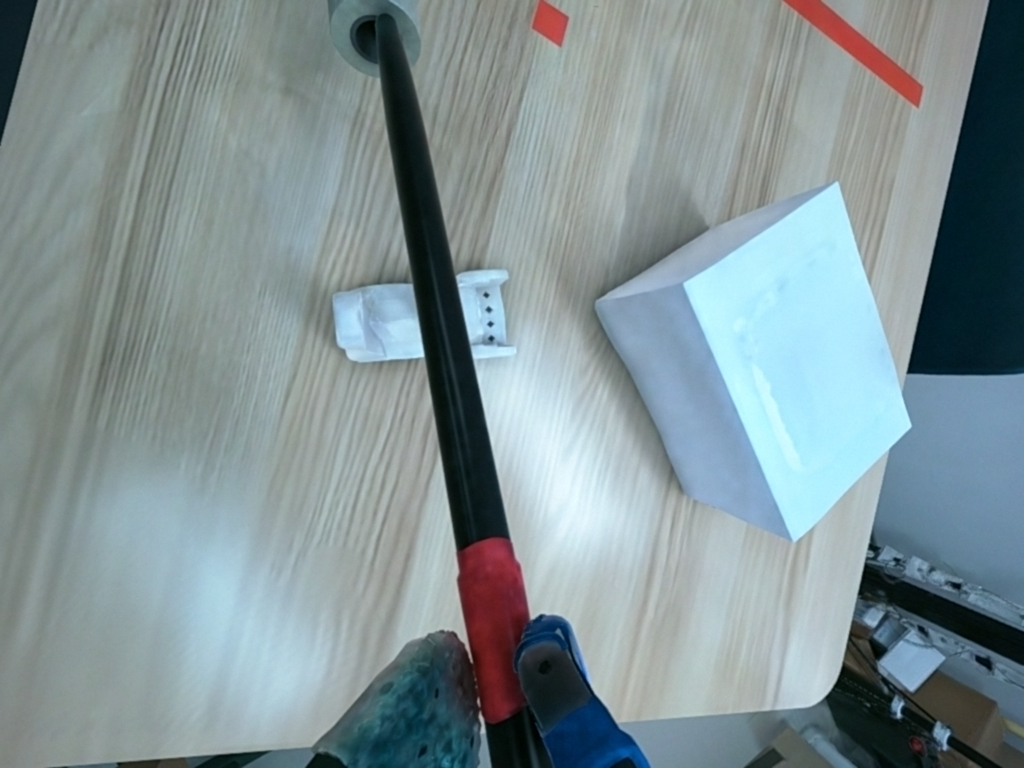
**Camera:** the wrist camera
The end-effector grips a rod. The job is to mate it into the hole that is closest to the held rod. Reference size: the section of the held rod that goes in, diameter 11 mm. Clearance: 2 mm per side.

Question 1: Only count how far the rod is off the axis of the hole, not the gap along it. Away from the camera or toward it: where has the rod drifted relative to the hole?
Toward it
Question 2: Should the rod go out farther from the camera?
Yes
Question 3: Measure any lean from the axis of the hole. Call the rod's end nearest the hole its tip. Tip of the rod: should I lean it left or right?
Right.
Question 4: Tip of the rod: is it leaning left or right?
Left.
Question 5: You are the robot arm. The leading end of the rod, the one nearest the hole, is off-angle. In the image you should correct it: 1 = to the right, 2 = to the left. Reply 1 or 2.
1
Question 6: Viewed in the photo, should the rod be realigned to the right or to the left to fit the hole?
Left
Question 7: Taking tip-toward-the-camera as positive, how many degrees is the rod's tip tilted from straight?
-13 degrees
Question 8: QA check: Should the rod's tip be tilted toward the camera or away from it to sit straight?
The tip should be tilted 13° toward the camera.
